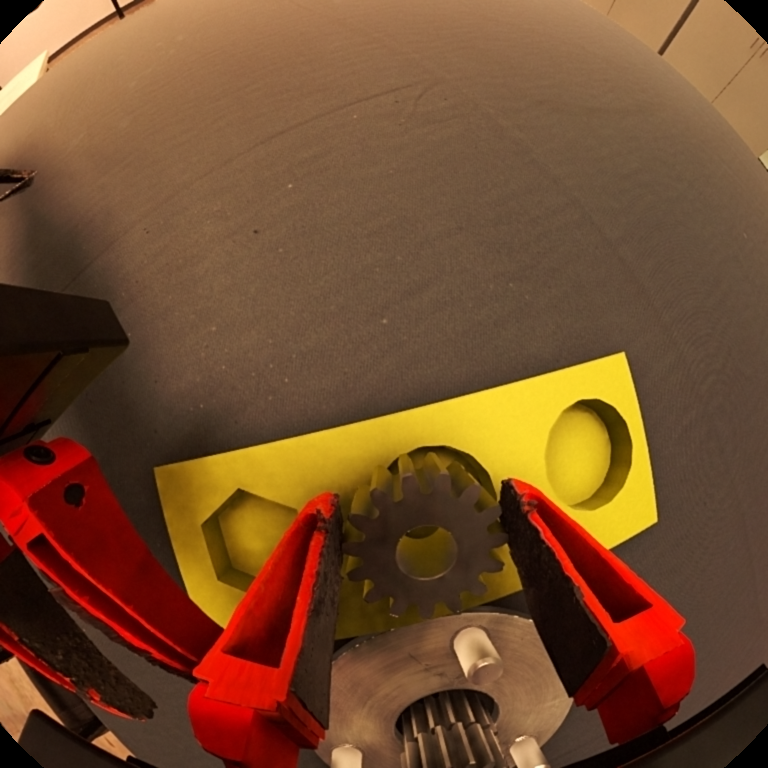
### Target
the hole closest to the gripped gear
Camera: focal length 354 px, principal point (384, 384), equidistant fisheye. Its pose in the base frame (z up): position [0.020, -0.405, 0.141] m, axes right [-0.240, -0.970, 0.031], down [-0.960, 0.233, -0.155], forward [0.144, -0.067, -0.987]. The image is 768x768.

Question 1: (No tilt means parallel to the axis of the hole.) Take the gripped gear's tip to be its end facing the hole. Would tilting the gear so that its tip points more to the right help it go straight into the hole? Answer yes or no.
no
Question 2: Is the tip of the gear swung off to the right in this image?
Yes.
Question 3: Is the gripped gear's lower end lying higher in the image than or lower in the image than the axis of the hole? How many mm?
lower, 1.1 mm
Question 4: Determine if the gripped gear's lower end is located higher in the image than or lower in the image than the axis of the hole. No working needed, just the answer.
lower
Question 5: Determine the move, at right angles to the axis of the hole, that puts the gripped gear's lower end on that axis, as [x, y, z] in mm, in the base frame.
[-0.5, -6.5, 0.0]
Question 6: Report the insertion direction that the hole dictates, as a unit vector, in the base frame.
[0.00, 0.00, -1.00]
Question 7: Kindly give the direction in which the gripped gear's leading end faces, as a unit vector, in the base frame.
[0.13, -0.08, -0.99]
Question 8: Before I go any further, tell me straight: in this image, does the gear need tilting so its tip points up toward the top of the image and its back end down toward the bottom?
No
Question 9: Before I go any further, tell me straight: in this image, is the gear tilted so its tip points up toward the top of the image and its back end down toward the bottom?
Yes
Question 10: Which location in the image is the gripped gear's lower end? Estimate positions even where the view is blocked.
(418, 517)
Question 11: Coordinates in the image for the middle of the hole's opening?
(435, 509)
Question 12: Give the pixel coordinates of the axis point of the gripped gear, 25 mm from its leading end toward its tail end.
(426, 552)
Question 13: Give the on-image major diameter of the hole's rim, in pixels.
128 px
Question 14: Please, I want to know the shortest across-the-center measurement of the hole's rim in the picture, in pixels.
121 px
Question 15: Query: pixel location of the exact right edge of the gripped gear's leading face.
(484, 514)
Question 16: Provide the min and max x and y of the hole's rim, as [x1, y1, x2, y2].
[370, 445, 496, 568]
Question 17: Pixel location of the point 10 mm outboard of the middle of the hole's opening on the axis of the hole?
(441, 515)
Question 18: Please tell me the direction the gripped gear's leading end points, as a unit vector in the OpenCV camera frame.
[0.01, 0.01, 1.00]
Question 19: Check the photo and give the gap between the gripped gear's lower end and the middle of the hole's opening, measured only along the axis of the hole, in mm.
6.1 mm
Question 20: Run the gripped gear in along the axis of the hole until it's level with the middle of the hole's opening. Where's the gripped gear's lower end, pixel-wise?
(416, 513)
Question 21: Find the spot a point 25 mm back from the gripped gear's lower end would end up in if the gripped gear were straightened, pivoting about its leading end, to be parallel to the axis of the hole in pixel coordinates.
(431, 538)
